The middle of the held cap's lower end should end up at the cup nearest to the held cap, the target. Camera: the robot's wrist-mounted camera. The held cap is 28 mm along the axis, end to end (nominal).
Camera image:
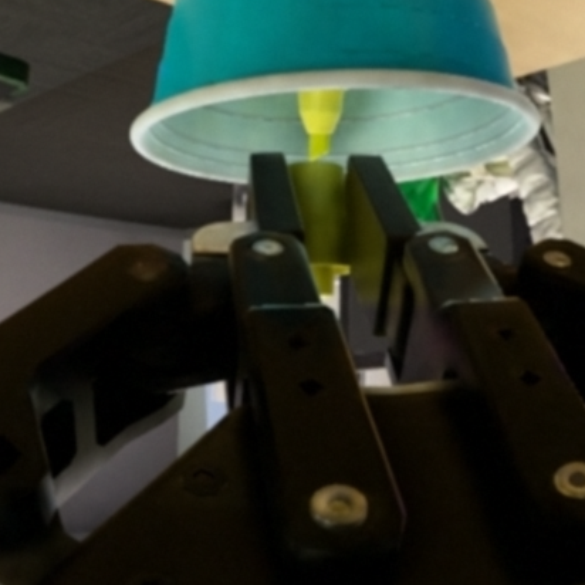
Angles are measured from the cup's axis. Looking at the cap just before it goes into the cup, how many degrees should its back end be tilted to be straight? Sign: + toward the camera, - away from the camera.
-3°
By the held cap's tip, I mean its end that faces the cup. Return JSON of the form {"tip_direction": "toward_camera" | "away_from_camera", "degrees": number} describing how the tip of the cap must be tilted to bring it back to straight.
{"tip_direction": "toward_camera", "degrees": 3}
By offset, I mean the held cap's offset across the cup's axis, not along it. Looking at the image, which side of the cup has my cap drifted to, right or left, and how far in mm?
Left, 6.0 mm
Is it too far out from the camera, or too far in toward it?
Too far in toward the camera, 11.7 mm.
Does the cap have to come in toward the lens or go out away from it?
out
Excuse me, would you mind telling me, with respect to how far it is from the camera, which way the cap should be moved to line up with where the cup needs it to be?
Farther from the camera
